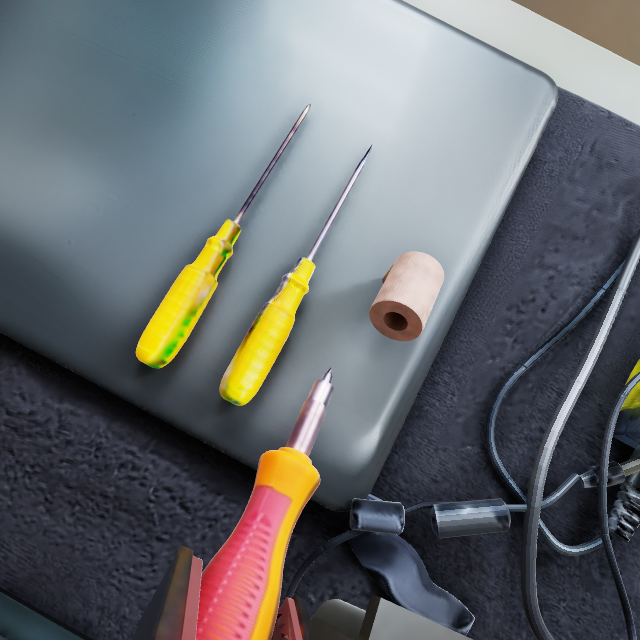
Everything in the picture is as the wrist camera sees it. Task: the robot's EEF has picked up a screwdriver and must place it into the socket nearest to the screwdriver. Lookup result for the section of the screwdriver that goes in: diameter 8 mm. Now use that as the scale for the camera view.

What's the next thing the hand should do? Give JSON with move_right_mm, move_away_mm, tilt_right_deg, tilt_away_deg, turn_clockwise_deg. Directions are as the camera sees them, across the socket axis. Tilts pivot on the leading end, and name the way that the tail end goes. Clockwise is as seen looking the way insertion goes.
{"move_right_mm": 12.8, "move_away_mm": -7.2, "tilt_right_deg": -5, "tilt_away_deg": -1, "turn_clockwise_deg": 0}

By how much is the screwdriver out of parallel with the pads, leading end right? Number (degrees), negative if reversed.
3

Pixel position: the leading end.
(331, 368)

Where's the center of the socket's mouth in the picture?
(395, 321)

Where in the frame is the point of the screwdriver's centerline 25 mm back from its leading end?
(306, 429)

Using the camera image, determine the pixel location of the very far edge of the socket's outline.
(391, 328)

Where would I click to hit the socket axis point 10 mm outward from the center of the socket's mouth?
(386, 340)

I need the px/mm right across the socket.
2.7

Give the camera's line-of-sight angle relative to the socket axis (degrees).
48

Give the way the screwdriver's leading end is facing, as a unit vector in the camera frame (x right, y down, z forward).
[0.33, -0.72, 0.60]

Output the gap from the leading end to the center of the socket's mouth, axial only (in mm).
27

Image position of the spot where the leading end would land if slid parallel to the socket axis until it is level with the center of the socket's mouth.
(359, 317)
